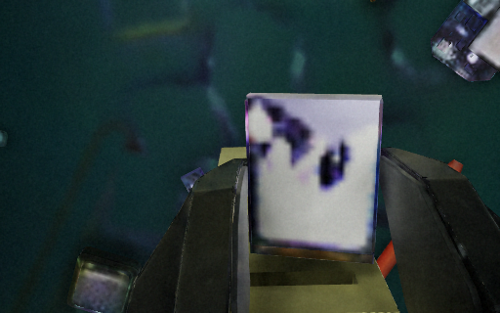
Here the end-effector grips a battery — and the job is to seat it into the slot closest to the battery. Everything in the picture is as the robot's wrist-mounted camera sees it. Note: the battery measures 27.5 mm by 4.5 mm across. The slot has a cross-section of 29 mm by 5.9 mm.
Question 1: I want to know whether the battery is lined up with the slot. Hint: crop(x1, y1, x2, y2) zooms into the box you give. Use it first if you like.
crop(170, 43, 440, 313)
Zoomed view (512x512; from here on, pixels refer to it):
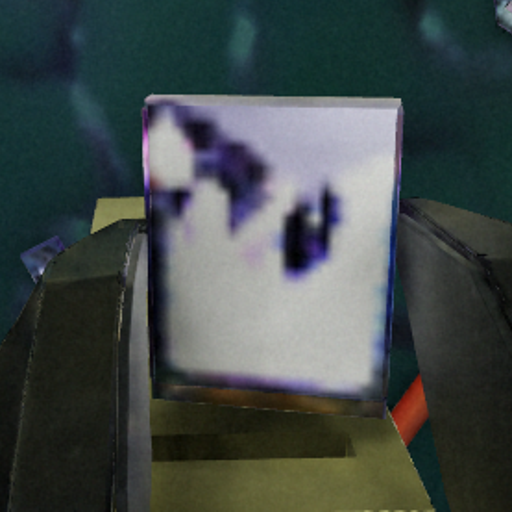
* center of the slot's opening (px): (233, 446)
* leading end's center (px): (266, 402)
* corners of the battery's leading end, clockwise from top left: (158, 384), (385, 402), (385, 421), (150, 401)
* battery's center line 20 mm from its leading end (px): (269, 242)
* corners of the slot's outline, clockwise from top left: (115, 436), (347, 430), (357, 457), (113, 462)
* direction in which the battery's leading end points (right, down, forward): [0.02, 0.95, 0.30]
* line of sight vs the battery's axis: 61 deg
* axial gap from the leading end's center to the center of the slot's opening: 7 mm
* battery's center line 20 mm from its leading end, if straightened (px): (268, 242)
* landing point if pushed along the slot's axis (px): (266, 450)
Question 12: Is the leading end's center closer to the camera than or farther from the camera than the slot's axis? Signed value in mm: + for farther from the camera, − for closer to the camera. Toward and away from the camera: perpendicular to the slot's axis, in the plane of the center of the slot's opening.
-1
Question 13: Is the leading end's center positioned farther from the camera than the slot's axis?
no
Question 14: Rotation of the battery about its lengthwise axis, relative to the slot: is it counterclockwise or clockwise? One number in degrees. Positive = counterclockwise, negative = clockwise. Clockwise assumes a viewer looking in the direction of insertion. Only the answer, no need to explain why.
-12
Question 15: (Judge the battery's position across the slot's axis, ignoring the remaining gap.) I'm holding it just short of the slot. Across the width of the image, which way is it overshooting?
To the right.
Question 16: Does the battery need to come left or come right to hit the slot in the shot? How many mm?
Left, 4 mm
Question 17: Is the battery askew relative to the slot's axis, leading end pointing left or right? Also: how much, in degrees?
0 deg
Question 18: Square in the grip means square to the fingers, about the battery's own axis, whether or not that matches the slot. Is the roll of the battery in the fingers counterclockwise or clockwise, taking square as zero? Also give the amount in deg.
11 deg clockwise
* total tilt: 0 deg
